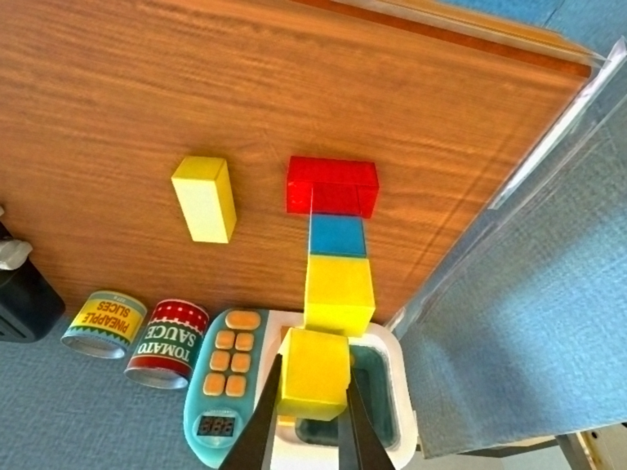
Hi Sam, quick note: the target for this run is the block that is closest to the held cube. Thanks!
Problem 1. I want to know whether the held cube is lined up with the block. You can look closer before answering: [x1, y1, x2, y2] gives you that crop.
[240, 280, 410, 450]
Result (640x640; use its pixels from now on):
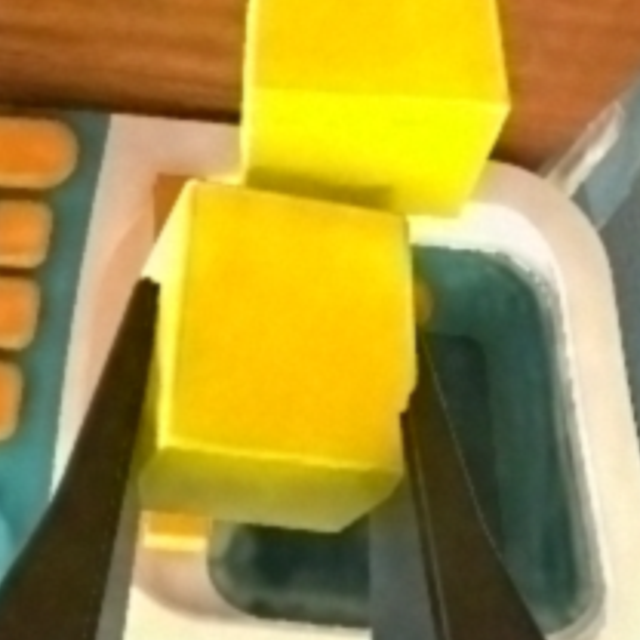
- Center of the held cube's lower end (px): (270, 241)
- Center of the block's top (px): (363, 161)
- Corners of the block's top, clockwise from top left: (245, 89), (514, 109), (464, 222), (234, 206)
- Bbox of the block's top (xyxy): [234, 89, 514, 222]
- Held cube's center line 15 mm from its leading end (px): (264, 361)
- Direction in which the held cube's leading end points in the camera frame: [0.04, -0.71, 0.70]
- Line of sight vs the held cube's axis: 66.5 degrees
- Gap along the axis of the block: 3.3 mm
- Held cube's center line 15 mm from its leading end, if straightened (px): (264, 360)
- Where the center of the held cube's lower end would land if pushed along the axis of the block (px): (271, 217)
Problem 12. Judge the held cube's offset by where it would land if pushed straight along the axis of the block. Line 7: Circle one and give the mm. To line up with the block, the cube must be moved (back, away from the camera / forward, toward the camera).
Forward, toward the camera, 16.1 mm
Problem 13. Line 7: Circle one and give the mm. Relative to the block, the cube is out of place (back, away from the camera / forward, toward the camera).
Back, away from the camera, 16.1 mm
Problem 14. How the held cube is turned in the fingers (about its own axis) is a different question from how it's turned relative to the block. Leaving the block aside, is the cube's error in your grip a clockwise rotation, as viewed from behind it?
Yes
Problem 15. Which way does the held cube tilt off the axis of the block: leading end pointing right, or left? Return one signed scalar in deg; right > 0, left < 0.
0.1
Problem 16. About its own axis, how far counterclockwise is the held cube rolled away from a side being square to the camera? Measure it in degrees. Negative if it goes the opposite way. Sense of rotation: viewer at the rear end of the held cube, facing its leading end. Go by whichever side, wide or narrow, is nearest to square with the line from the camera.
-14.7
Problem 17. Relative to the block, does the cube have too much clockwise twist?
Yes.
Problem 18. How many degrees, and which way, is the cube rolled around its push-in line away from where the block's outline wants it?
11.9° clockwise.
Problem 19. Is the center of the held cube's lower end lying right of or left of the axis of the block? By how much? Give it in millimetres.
11.9 mm left
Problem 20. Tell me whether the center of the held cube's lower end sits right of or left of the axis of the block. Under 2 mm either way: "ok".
Left
